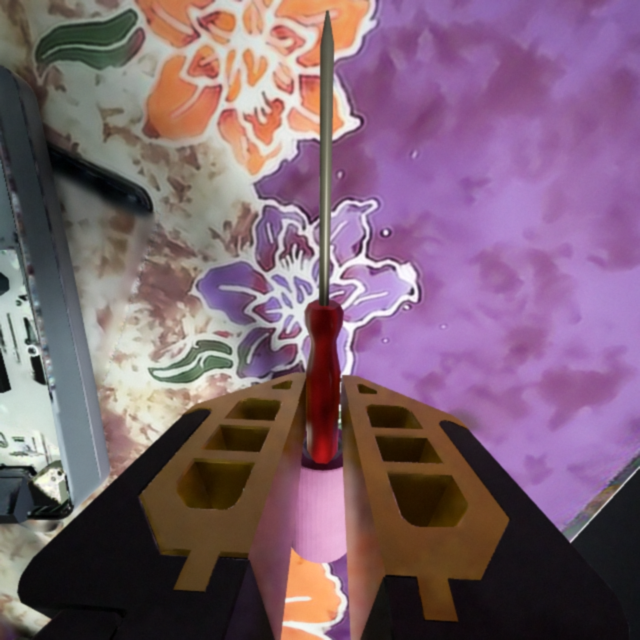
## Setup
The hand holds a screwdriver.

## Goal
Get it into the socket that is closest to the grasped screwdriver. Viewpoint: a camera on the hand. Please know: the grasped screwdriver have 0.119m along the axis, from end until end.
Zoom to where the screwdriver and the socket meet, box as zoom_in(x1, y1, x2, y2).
zoom_in(250, 340, 440, 530)
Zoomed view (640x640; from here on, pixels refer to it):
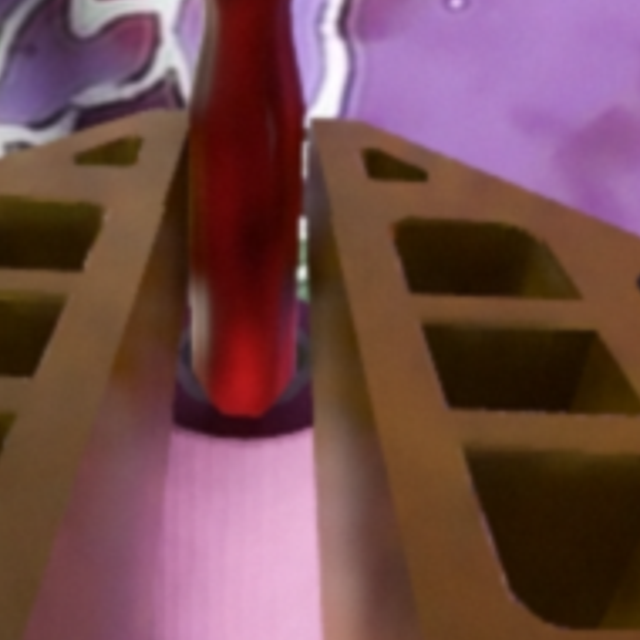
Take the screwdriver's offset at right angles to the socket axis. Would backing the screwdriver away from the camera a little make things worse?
No
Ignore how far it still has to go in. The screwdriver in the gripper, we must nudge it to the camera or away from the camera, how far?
Away from the camera, 9 mm.
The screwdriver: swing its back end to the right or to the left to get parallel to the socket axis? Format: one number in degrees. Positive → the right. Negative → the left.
0
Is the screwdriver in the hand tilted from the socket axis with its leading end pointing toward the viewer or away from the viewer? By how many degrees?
Away, 11 degrees
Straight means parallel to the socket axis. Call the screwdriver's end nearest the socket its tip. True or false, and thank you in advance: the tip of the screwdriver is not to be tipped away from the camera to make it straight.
True
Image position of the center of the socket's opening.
(243, 354)
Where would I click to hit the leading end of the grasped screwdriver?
(243, 389)
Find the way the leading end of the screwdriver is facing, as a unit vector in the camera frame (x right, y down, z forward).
[-0.01, 0.92, 0.39]
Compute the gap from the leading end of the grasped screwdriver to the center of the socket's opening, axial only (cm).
0.3 cm
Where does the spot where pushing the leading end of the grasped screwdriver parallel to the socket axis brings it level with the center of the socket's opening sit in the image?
(242, 411)
